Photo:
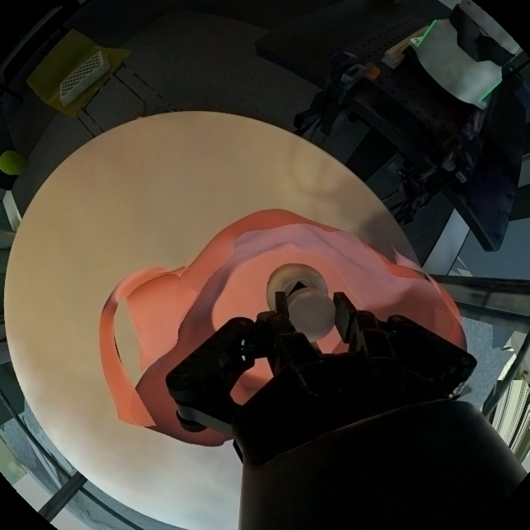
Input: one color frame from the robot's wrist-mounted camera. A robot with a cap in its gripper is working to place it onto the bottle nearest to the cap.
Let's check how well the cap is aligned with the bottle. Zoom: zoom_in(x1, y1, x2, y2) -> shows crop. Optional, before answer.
zoom_in(240, 270, 340, 370)
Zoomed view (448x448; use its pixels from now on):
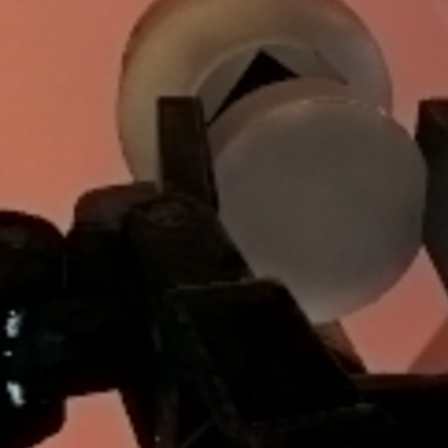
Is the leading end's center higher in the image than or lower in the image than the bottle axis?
lower
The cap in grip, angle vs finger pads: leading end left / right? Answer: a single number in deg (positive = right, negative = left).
-4
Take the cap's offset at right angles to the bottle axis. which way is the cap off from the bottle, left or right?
right
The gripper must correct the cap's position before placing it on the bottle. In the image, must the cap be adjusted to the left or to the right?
To the left
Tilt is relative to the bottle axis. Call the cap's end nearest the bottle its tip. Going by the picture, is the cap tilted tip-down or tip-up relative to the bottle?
tip-up
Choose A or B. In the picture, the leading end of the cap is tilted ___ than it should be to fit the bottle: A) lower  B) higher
B
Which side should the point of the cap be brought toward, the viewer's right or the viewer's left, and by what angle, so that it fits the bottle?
The viewer's right, 5°
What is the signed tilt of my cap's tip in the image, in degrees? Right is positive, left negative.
-5°
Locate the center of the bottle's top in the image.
(274, 133)
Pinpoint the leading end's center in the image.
(299, 189)
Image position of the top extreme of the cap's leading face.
(306, 78)
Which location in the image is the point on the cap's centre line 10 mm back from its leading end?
(314, 212)
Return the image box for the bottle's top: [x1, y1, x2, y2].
[186, 45, 360, 218]
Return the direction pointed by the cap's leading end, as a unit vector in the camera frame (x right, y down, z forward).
[-0.06, -0.17, 0.98]
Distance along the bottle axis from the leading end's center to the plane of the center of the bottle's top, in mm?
Can't tell exactly from nearly end-on: roughly 0 to 13 mm. A look from the side would help.
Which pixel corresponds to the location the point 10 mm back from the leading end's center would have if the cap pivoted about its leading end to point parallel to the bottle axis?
(309, 203)
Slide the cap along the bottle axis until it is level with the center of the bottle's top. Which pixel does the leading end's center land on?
(293, 182)
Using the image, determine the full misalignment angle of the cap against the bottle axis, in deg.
10°
